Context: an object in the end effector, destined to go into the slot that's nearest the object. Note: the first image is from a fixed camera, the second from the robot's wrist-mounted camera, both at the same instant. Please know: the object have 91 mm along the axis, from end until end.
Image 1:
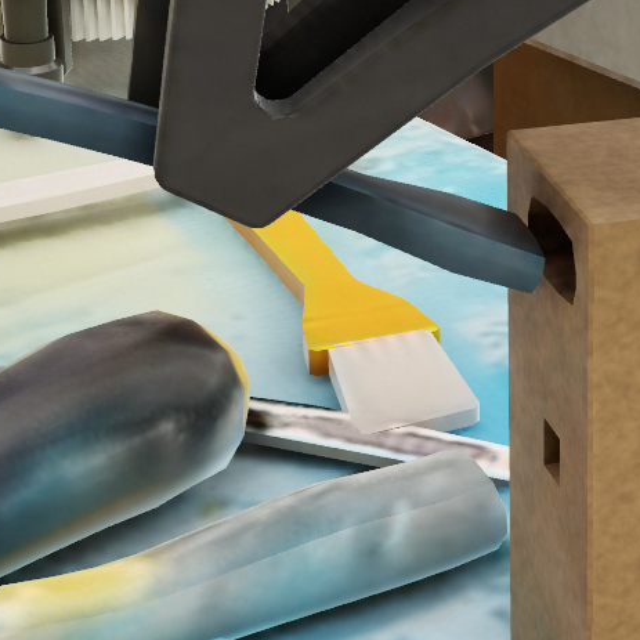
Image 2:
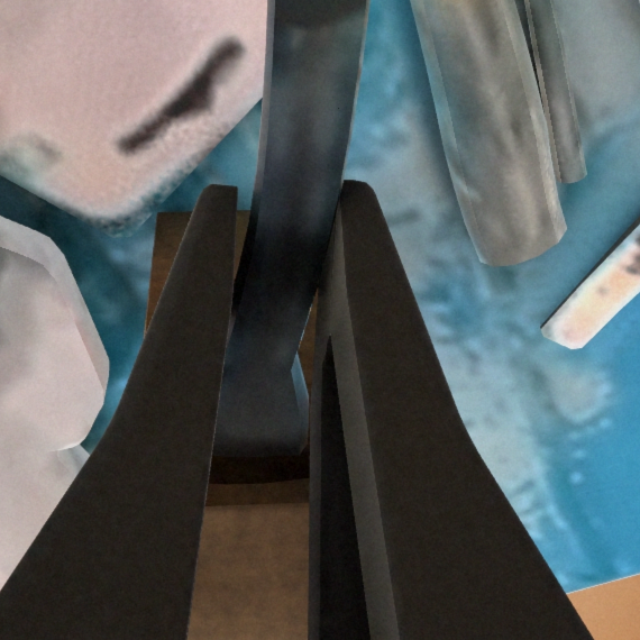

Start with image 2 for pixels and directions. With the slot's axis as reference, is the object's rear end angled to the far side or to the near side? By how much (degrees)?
Near side, 21°
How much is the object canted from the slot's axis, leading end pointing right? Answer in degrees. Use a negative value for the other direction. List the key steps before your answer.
Leading end at (242, 438)
50 mm back along its center line: (270, 182)
If it were straight, that would be at (231, 80)
The difference has a component of 33.5 px right
At about 9.78 px/mm, that's 33.5 / 9.78 = 3.4 mm
Its rear end leans asin(3.4 / 50) = 4° that way, so its leading end points left
Final answer: -4
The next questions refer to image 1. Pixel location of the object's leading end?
(525, 253)
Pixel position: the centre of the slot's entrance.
(551, 248)
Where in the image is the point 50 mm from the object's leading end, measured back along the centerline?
(136, 146)
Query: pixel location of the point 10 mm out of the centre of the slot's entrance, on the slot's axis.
(474, 257)
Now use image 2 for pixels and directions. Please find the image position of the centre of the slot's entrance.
(246, 458)
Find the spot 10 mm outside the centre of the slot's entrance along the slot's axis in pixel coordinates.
(244, 399)
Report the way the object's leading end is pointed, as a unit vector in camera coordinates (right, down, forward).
[-0.10, 0.61, 0.79]
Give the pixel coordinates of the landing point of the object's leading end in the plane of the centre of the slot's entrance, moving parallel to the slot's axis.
(242, 458)
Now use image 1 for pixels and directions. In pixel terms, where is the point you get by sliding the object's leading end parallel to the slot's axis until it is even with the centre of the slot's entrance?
(552, 250)
